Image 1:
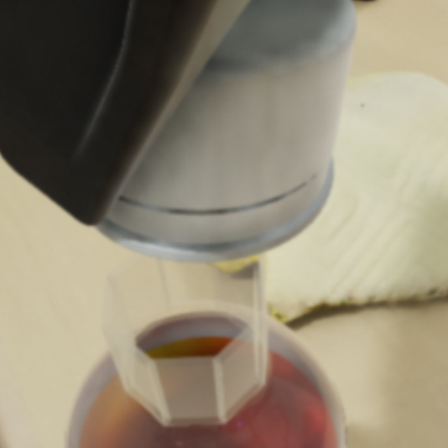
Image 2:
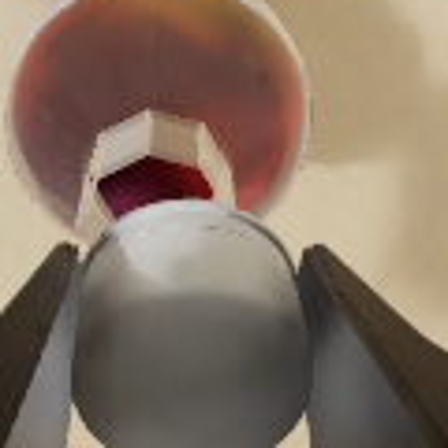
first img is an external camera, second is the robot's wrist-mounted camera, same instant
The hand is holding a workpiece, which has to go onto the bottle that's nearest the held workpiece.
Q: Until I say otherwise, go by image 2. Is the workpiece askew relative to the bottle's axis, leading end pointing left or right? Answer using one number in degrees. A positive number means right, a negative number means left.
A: 0
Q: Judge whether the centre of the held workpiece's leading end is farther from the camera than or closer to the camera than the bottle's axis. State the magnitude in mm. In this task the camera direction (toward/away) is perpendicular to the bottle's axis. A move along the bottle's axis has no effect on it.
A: 3 mm farther
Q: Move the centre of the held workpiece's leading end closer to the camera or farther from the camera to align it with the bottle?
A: closer
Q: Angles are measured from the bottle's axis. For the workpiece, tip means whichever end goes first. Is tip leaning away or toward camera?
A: toward
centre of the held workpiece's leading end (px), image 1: (201, 164)
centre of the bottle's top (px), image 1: (182, 295)
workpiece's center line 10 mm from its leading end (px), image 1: (199, 97)
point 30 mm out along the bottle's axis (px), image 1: (153, 129)
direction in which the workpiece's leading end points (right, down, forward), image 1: [0.05, 0.49, 0.87]
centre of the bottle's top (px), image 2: (154, 220)
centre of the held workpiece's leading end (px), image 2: (187, 294)
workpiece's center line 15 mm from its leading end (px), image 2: (189, 353)
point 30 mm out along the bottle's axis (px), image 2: (151, 305)
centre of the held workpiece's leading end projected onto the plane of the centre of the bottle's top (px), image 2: (185, 233)
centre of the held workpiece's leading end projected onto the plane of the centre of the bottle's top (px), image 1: (213, 276)
